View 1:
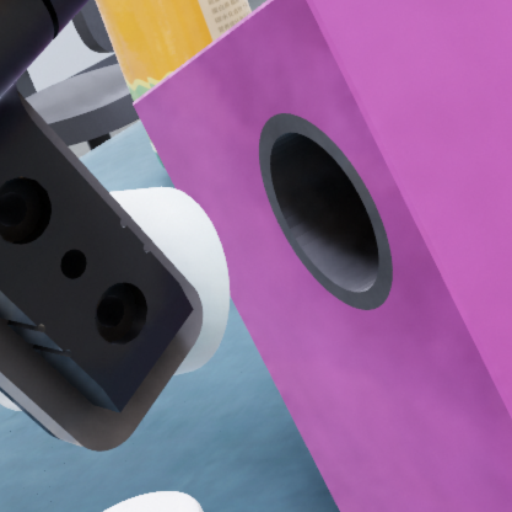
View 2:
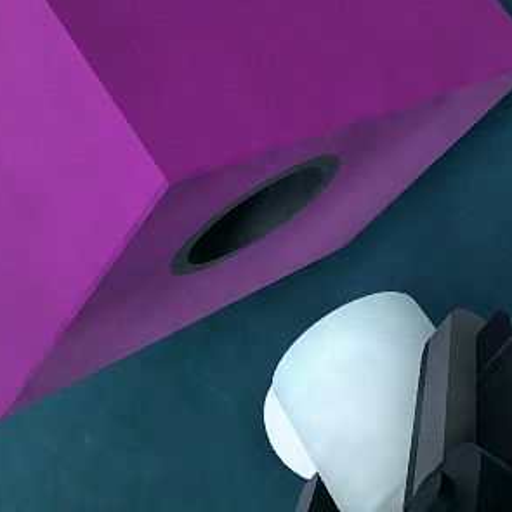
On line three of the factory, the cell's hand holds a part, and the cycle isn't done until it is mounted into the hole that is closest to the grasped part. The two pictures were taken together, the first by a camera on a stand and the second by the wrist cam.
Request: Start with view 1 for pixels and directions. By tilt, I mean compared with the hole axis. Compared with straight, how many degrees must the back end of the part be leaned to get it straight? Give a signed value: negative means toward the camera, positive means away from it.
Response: +19°
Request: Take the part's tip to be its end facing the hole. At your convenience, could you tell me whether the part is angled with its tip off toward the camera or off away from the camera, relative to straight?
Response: Away
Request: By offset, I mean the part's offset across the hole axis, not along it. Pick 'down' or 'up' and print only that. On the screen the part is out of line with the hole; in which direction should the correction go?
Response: down
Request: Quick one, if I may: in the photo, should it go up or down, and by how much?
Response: Down, 2.0 mm
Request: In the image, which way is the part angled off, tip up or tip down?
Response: Tip down
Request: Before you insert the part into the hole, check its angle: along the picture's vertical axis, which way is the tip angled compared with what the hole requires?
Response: Down
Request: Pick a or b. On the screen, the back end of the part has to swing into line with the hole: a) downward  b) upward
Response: a
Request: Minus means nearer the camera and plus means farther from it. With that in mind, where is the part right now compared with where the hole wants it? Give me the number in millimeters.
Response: -2.0 mm
